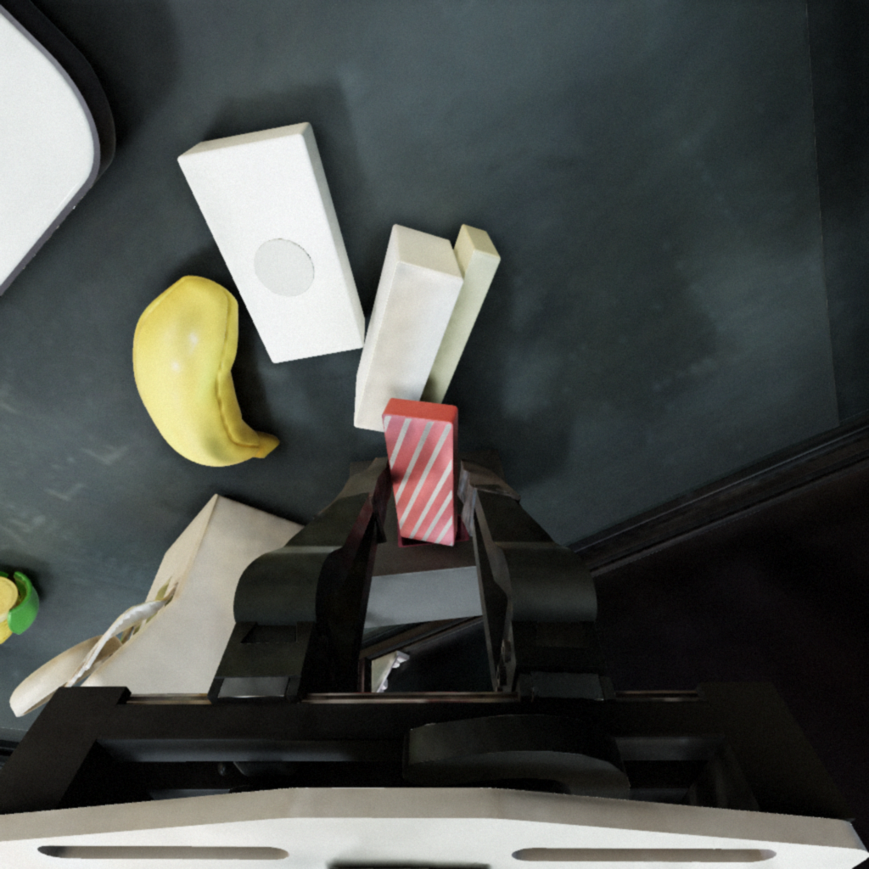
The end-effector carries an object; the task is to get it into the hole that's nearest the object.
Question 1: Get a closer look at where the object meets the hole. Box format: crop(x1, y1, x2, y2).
crop(340, 350, 580, 590)
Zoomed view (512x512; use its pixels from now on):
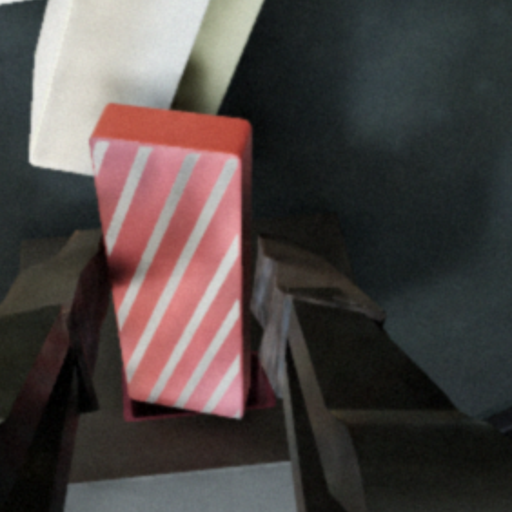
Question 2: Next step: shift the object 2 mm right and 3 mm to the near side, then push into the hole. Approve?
Not yet. That move goes the wrong way. Turn the object 19° counterclockwise, as seen from its back end. Move the object 2 mm right and 3 mm to the far side. Then push it straight in.
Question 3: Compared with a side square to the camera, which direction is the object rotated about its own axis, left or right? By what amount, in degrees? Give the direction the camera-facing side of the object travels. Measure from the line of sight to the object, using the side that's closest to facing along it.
17° left
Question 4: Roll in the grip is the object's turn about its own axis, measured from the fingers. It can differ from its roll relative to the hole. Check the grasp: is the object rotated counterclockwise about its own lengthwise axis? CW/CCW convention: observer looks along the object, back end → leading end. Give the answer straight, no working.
No
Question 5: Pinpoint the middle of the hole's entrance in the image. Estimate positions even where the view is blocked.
(197, 385)
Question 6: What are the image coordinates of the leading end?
(189, 391)
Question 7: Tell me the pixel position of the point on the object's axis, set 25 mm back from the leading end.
(184, 320)
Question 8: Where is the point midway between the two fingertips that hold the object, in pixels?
(181, 248)
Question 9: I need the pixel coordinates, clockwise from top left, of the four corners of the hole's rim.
(129, 366), (259, 353), (268, 404), (131, 418)
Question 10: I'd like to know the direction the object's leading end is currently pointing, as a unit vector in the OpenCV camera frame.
[0.03, 0.72, 0.70]
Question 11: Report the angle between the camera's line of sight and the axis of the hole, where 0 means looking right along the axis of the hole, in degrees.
35
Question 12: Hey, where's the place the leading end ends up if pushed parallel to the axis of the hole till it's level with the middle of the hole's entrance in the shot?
(190, 397)
